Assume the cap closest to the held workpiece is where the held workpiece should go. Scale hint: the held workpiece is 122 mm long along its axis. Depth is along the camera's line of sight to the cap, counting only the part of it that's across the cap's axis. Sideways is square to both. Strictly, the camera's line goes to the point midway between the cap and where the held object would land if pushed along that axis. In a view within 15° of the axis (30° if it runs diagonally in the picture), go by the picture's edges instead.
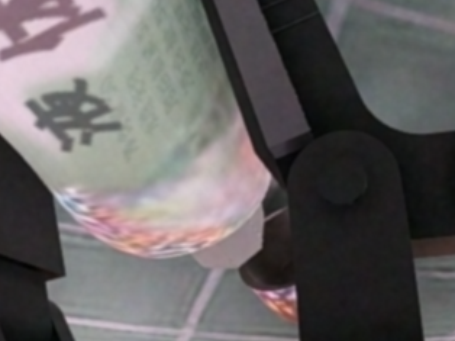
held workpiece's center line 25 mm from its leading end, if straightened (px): [169, 147]
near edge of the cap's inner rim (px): [307, 275]
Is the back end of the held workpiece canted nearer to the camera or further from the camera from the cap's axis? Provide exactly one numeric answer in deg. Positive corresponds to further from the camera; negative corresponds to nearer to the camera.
-9
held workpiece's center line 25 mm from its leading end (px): [173, 163]
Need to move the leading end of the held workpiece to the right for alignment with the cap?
yes
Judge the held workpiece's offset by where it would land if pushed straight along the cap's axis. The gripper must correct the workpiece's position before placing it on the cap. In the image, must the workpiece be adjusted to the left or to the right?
To the right
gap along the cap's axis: 13.2 mm
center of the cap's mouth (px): [285, 247]
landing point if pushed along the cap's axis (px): [254, 263]
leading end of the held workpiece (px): [228, 229]
